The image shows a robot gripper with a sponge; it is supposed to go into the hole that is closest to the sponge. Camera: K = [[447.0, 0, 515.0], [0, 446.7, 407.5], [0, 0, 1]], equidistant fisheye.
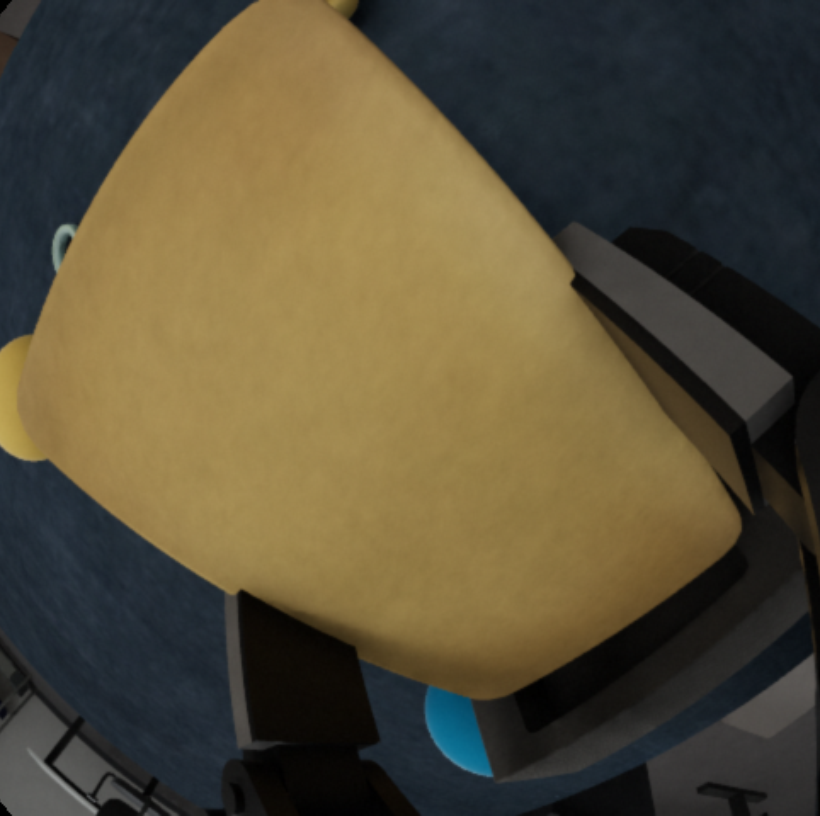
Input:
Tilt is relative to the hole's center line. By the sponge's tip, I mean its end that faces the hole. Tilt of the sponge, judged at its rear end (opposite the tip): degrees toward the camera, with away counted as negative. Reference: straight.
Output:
4°
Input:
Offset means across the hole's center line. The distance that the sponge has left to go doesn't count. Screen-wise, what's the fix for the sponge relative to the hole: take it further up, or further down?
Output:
Take it further down on the screen.
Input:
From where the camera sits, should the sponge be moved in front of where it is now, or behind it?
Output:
behind
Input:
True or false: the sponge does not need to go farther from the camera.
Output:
False
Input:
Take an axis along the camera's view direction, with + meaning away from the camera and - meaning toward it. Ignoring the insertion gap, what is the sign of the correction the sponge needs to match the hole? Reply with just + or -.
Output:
+
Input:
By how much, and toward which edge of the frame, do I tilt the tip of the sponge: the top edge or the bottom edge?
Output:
12° toward the top edge
